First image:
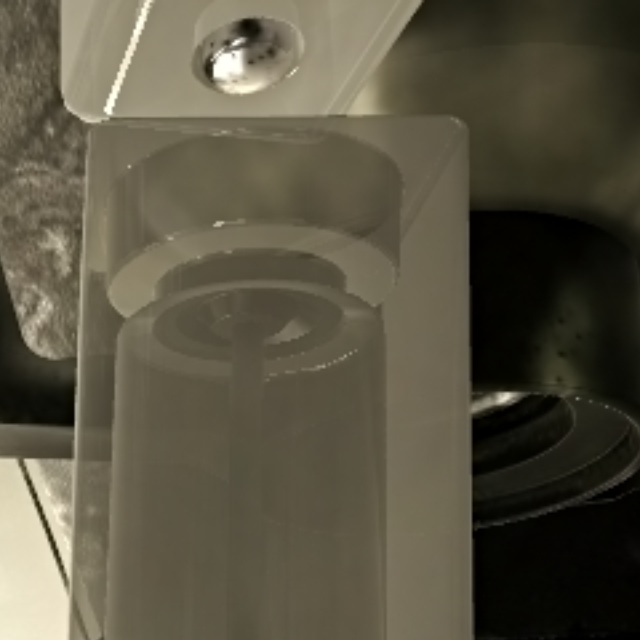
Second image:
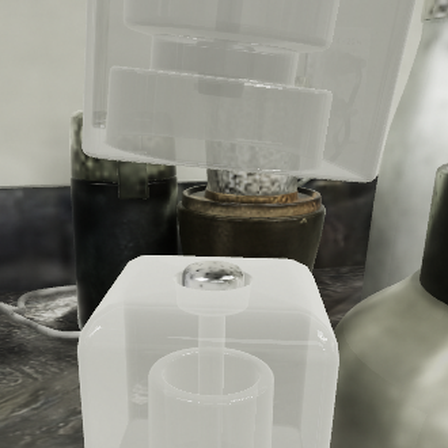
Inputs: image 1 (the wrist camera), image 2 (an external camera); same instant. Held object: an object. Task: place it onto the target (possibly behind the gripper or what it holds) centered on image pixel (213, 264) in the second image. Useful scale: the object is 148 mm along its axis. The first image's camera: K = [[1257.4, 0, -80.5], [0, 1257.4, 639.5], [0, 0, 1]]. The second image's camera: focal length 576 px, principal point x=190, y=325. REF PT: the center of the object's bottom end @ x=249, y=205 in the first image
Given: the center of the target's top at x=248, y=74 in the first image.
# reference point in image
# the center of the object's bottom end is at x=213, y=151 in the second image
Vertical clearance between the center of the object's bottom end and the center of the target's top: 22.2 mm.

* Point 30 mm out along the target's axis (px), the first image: x=255, y=256
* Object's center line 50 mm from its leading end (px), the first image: x=243, y=546
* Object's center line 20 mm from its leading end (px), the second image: x=226, y=34
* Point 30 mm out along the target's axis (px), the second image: x=216, y=107
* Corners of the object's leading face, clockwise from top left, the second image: x=91, y=127, x=296, y=147, x=381, y=185, x=80, y=158
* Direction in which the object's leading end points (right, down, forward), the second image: [-0.11, 0.91, 0.40]
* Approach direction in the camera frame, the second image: [0.00, 0.93, 0.38]
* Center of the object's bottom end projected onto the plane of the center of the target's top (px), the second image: x=210, y=265
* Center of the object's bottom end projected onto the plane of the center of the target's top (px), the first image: x=244, y=71
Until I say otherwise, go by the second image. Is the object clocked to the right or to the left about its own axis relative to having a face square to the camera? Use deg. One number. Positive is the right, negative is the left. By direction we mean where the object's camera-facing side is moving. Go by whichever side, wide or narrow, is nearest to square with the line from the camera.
9.9
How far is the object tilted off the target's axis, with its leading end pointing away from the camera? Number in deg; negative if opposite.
1.2
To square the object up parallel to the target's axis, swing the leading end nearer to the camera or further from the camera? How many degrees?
Nearer, 1.2°
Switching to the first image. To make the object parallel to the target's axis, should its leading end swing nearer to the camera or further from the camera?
Further
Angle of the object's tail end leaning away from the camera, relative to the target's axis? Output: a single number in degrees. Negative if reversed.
5.1
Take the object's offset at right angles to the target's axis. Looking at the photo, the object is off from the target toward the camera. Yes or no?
Yes
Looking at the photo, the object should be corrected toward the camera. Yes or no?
No
